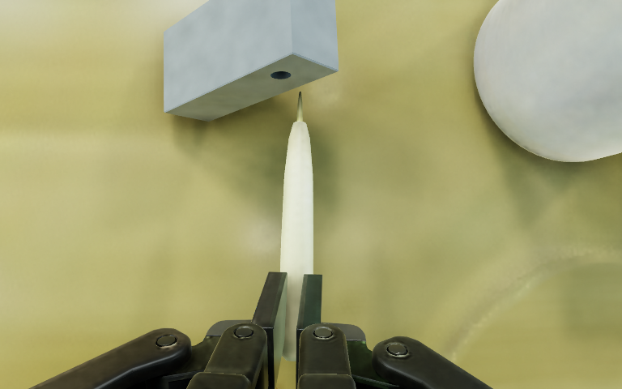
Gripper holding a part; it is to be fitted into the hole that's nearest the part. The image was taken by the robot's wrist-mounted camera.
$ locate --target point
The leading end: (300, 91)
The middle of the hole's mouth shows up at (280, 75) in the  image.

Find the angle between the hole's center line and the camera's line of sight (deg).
68.5

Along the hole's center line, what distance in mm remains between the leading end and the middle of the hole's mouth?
4.4 mm

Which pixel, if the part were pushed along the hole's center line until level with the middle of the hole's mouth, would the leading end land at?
(299, 81)

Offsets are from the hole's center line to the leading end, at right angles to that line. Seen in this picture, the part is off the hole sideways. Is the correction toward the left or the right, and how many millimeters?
Toward the left, 7.6 mm

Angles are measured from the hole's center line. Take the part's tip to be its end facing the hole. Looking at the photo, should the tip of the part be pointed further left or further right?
It should be pointed further left.

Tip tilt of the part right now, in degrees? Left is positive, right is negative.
-3.4°

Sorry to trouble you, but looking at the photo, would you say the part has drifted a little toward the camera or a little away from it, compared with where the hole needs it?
away

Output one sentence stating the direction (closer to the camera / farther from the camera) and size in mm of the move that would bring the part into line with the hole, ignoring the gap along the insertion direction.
Move it 7.4 mm closer to the camera.

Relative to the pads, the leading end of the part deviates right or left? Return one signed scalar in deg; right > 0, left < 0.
-1.2

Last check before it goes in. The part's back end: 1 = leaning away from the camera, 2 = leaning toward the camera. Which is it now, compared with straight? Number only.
2

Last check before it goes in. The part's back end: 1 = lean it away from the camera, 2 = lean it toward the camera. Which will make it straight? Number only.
1
